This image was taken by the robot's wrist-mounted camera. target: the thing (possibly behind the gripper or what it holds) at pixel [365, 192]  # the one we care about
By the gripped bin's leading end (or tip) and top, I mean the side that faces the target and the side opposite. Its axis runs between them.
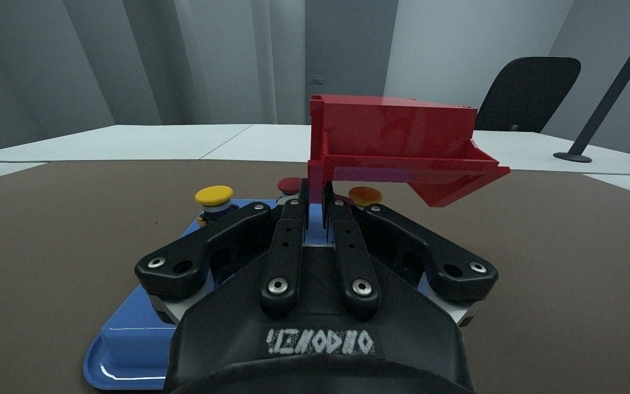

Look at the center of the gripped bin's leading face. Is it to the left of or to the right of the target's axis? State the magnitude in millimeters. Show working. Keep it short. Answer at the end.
Leading end at [359, 173], target at [365, 192]
Gap along the axis ≈ 22.5 mm
Pushed straight on, it lands at [357, 191]
Its miss has a component of 8.6 px to the left
Scale that way ≈ 0.88 px/mm
Offset = 8.6 / 0.88 = 9.8 mm
Answer: 9.8 mm left
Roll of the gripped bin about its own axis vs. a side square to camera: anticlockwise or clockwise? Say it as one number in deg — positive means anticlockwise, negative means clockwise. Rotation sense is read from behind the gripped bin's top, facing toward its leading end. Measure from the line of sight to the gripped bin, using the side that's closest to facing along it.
14
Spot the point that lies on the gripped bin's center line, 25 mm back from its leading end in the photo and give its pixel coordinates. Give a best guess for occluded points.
[362, 151]
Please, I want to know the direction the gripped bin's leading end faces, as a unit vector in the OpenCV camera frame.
[-0.04, 0.88, 0.48]
